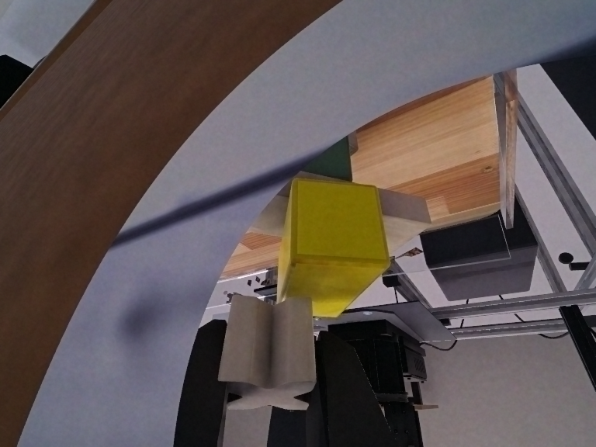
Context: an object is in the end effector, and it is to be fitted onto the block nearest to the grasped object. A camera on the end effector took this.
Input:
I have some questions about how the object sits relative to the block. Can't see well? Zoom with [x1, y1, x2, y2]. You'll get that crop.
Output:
[140, 87, 500, 447]
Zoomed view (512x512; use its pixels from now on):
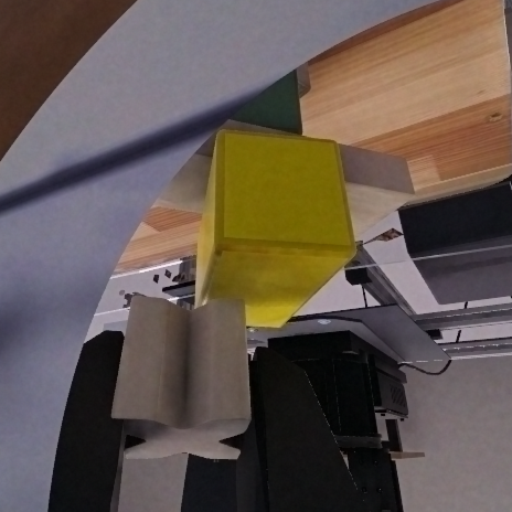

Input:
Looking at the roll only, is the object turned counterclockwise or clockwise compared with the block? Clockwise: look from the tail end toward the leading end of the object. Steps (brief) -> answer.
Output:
Across its leading end, its midline runs from (136, 324) to (241, 326)
Matched to the block, that would run from (136, 322) to (241, 328)
So it's rolled about 4° counterclockwise
So: counterclockwise

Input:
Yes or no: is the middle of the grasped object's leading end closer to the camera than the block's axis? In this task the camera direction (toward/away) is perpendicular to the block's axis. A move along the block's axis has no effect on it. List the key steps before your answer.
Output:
Leading end at (189, 325), block at (257, 298)
Gap along the axis ≈ 7.8 mm
Pushed straight on, it lands at (191, 293)
Its miss has a component of 4.3 px closer to the camera
Scale that way ≈ 1.24 px/mm
Offset = 4.3 / 1.24 = 3.5 mm
So: yes

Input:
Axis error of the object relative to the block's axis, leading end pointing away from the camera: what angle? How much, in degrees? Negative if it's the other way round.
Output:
+15

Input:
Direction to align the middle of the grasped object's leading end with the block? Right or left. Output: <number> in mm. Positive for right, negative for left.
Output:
+16.6

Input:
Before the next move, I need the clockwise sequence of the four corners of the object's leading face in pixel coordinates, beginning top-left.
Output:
(131, 294), (246, 297), (237, 350), (140, 348)

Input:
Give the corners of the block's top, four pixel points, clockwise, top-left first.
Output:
(215, 246), (360, 255), (282, 328), (193, 324)

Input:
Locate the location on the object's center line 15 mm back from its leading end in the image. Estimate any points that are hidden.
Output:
(185, 391)

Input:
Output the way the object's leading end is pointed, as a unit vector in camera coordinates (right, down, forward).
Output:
[-0.01, -0.69, 0.73]

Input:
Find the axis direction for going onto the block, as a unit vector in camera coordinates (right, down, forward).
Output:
[0.01, -0.86, 0.52]
